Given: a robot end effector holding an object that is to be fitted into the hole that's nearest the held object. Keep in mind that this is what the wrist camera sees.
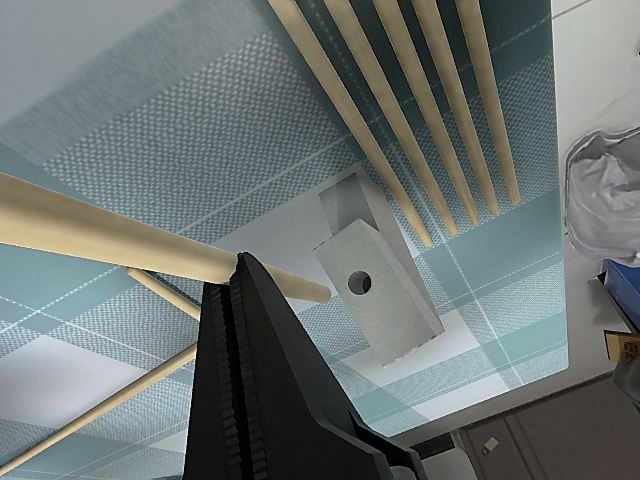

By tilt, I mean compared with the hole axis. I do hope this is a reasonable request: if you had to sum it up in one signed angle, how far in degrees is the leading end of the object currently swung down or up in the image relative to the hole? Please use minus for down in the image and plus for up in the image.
-4°
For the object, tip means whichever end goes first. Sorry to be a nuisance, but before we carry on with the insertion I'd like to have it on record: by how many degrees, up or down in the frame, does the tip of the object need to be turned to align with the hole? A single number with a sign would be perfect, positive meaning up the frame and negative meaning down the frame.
+4°
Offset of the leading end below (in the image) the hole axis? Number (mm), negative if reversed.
+3.5
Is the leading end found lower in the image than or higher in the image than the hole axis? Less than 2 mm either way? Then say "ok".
lower
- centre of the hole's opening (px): (359, 282)
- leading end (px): (324, 294)
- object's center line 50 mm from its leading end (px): (207, 263)
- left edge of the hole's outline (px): (347, 283)
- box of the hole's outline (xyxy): [347, 270, 371, 295]
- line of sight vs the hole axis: 14°
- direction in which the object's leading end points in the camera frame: [0.34, 0.19, 0.92]
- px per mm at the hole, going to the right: 3.7
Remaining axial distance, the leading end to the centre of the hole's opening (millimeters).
Can't tell exactly when looking along the axis: probably 6 to 20 mm. A side view would help.
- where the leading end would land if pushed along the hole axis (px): (343, 296)
